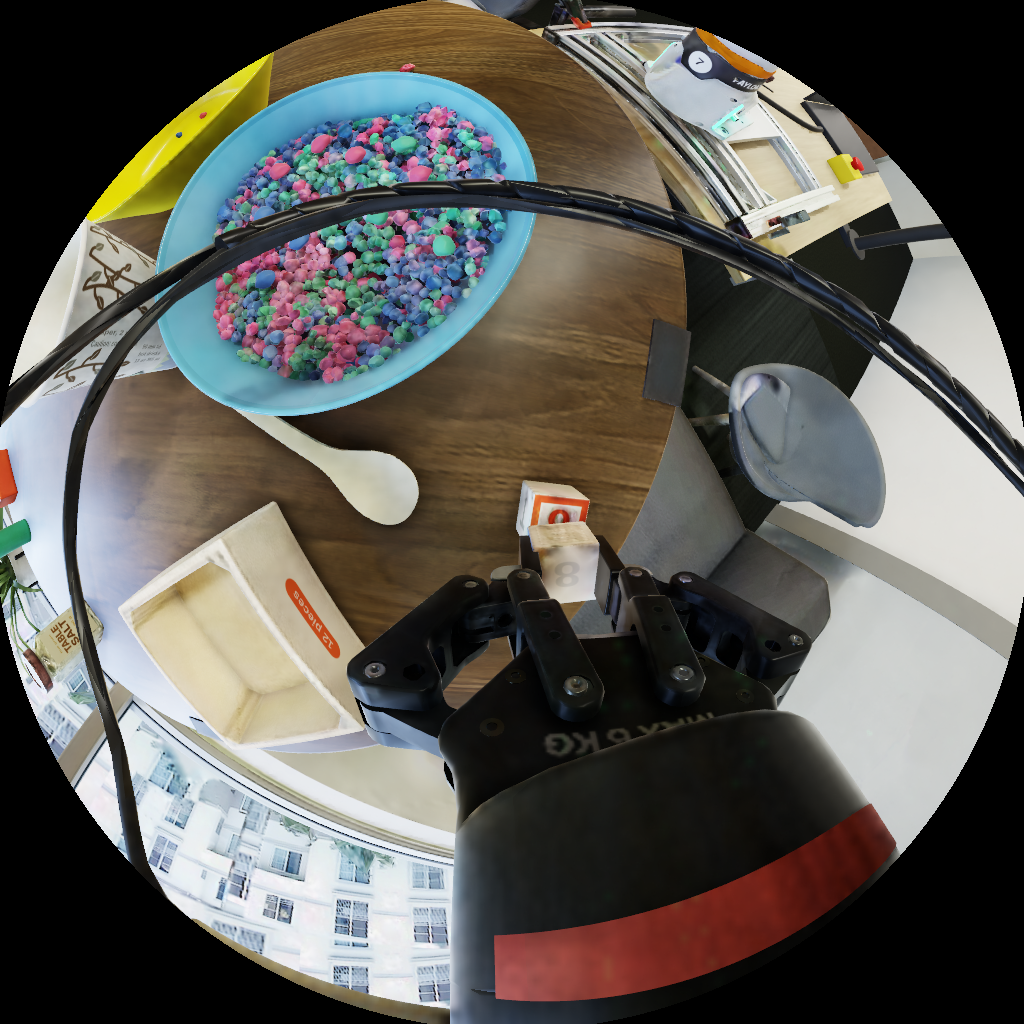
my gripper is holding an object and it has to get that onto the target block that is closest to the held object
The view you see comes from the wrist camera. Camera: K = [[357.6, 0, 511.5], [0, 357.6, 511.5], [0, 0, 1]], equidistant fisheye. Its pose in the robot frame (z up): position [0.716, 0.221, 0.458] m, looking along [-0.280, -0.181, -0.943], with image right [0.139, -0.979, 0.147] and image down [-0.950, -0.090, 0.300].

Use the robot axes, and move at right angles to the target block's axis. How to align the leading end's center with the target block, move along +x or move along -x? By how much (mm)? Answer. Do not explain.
12.0 mm +x
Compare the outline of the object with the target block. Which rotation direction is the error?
Counterclockwise
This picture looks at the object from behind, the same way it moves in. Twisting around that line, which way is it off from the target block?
Counterclockwise.
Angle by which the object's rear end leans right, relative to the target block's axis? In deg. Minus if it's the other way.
-6.2
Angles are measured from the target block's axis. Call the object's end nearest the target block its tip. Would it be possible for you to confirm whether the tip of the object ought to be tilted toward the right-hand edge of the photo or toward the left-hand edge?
It ought to be tilted toward the left-hand edge.
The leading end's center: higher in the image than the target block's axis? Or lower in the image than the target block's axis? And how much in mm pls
12.0 mm lower
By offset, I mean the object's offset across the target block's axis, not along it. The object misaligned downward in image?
Yes
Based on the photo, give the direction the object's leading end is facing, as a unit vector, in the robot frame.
[0.03, -0.10, -0.99]
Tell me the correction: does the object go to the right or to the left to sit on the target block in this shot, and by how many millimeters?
To the right, 1.2 millimeters
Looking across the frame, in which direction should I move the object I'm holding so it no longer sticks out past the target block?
To the right.
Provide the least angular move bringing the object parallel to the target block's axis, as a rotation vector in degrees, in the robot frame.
[6, 2, 0]
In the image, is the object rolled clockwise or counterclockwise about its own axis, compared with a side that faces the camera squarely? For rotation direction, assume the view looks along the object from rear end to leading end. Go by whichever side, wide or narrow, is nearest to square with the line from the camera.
clockwise
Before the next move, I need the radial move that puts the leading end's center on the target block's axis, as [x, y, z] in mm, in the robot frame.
[12.0, 0.5, 0.0]
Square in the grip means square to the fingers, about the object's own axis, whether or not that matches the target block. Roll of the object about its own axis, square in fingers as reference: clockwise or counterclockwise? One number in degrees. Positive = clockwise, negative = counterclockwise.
-5.2
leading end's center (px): [556, 549]
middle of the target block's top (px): [558, 524]
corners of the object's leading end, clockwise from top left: [526, 525], [584, 520], [583, 571], [529, 576]
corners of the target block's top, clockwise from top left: [534, 493], [591, 499], [579, 553], [525, 550]
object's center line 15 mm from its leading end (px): [561, 562]
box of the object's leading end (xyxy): [526, 520, 584, 576]
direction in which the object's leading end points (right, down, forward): [-0.04, -0.32, 0.95]
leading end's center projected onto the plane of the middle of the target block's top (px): [554, 546]
